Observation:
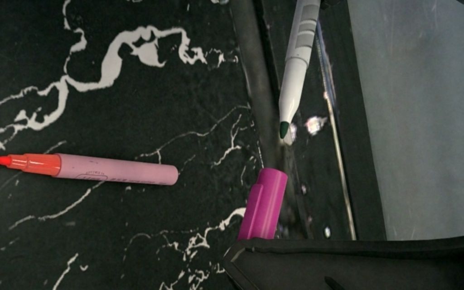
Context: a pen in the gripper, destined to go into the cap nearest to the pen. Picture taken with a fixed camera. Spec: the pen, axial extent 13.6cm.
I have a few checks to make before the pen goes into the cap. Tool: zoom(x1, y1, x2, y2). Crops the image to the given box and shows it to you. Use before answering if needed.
zoom(210, 70, 350, 210)
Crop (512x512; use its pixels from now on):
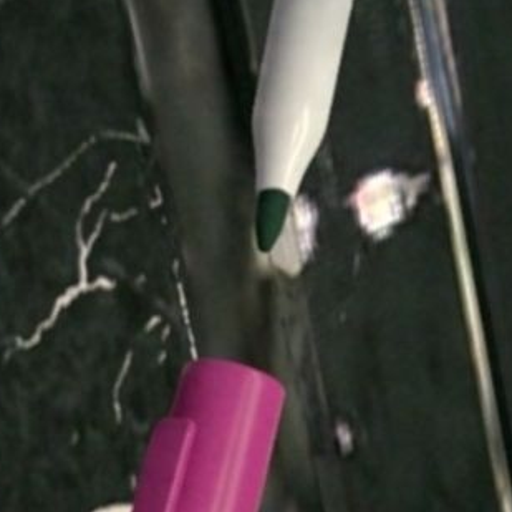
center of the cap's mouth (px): (234, 379)
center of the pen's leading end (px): (263, 251)
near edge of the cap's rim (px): (237, 365)
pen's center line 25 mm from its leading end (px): (301, 60)
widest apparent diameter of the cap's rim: 89 px
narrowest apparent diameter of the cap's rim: 28 px
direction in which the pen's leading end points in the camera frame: [-0.21, 0.85, -0.48]
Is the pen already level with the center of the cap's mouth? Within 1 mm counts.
no
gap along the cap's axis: 12.9 mm
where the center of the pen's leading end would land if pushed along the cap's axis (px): (234, 365)
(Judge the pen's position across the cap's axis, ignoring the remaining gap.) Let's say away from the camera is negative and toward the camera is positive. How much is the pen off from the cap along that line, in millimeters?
+4.4 mm
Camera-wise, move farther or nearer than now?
Farther
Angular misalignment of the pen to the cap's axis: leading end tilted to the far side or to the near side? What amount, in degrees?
near side, 8°
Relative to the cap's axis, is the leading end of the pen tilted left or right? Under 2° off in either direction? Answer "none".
right
